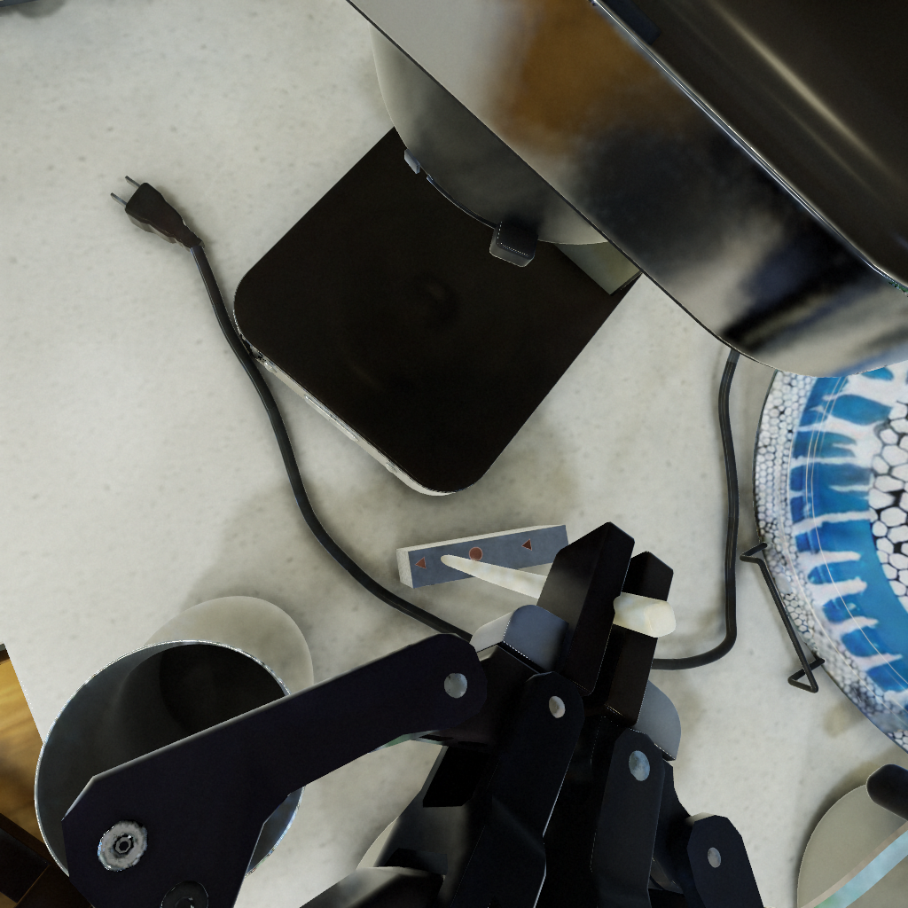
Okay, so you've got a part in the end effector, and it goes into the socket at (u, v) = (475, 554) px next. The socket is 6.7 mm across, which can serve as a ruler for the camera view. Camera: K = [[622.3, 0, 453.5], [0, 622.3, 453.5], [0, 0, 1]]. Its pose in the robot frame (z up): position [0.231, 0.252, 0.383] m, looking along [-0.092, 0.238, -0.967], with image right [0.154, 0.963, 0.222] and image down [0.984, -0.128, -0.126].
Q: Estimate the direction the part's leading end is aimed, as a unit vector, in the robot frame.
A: [-0.01, 0.03, -1.00]
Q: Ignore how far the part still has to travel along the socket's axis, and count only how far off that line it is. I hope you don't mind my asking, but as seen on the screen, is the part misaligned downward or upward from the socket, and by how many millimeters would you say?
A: Downward, 1.9 mm
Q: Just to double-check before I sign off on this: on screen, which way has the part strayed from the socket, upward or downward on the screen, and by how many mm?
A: Downward, 1.9 mm
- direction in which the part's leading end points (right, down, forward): [-0.19, 0.11, 0.97]
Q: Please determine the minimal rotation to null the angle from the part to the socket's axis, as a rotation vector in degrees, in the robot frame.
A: [-2, 0, 0]
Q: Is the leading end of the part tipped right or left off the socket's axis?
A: right
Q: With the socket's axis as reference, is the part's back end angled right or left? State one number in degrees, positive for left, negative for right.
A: 2
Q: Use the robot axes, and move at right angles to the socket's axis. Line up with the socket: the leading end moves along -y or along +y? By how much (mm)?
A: 20.8 mm +y
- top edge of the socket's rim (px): (475, 547)
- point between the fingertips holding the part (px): (613, 559)
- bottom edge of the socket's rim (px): (475, 560)
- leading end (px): (442, 558)
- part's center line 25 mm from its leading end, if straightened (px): (453, 560)
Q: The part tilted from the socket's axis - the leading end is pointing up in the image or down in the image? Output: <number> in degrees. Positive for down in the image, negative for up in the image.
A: -1
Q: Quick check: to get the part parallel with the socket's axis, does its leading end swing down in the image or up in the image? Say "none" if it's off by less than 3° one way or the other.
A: none
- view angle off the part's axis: 11°
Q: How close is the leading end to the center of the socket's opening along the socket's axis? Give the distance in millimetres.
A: Can't tell exactly when looking along the axis: roughly 0 to 30 mm. A look from the side would help.
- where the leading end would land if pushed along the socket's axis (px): (438, 557)
